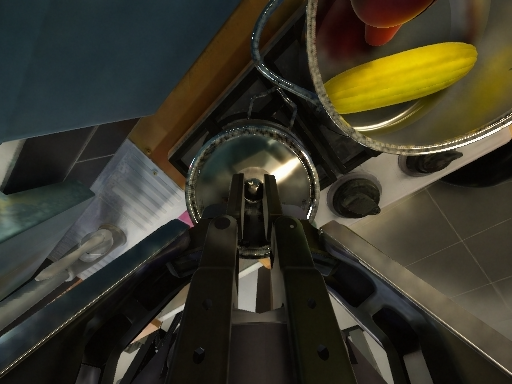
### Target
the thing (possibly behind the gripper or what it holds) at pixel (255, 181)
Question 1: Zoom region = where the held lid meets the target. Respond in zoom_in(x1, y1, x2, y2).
zoom_in(120, 80, 370, 330)
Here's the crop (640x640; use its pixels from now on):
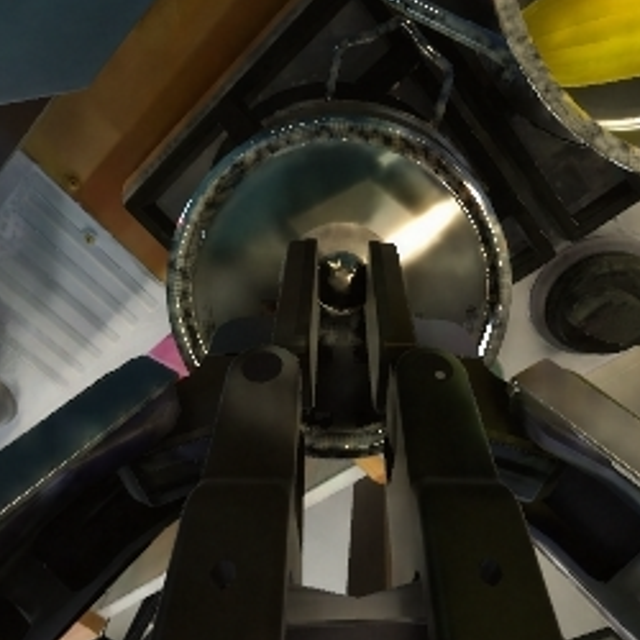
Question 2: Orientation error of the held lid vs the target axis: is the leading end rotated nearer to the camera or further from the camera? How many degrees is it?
Further, 26.6°
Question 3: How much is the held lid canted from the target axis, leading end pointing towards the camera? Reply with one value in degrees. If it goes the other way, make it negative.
-26.6
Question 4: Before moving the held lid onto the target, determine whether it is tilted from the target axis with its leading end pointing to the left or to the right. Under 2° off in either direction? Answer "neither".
neither
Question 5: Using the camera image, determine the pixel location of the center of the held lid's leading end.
(339, 285)
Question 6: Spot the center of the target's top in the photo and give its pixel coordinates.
(347, 258)
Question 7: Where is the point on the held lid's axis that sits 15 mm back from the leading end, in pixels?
(340, 282)
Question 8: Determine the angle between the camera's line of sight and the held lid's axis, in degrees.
2.4°
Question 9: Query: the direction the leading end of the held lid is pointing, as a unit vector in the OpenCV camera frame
[-0.03, 0.04, 1.00]
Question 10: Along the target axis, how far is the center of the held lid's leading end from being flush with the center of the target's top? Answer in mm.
Can't tell exactly at this size: about 12 to 27 mm. A closer look would help.
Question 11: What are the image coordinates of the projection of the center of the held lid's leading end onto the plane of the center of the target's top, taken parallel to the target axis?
(347, 258)
